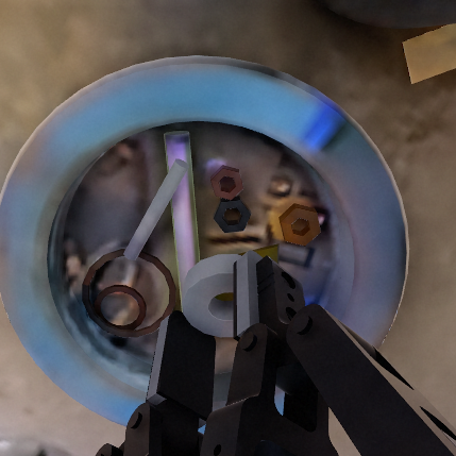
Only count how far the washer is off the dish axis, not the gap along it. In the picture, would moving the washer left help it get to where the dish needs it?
Yes
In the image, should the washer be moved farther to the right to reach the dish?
No
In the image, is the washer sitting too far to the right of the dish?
Yes
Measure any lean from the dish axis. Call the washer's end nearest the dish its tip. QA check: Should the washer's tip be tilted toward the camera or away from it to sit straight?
The tip should be tilted 17° away from the camera.
